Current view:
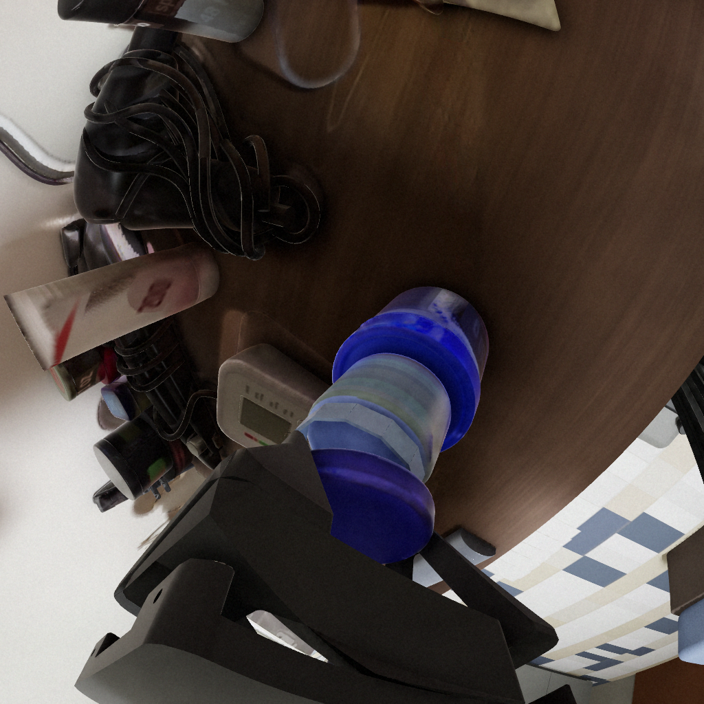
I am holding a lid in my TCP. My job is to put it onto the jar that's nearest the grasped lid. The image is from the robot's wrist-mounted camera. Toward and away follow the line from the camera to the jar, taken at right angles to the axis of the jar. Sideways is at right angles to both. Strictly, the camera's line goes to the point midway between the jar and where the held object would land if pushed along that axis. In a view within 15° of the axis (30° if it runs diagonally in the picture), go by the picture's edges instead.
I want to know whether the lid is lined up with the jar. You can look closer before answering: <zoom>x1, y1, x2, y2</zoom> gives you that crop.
<zoom>210, 340, 520, 650</zoom>
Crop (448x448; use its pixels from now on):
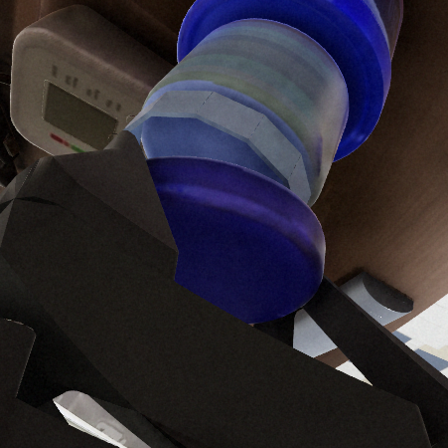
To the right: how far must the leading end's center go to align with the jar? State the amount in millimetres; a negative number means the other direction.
-7.4
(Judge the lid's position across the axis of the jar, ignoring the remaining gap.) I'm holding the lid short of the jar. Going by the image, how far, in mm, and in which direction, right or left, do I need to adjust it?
7.4 mm, left
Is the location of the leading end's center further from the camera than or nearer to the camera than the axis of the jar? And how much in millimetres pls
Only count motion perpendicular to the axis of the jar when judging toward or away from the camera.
1.3 mm further
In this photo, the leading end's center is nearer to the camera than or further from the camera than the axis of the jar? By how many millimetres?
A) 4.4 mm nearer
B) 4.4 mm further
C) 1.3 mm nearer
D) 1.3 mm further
D
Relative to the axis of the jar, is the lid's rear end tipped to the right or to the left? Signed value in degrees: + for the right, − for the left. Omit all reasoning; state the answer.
+14
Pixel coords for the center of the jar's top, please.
(202, 192)
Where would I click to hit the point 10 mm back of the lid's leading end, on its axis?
(202, 262)
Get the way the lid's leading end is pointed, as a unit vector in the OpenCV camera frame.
[0.20, -0.48, 0.85]
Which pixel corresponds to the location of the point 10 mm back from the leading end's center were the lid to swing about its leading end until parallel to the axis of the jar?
(192, 259)
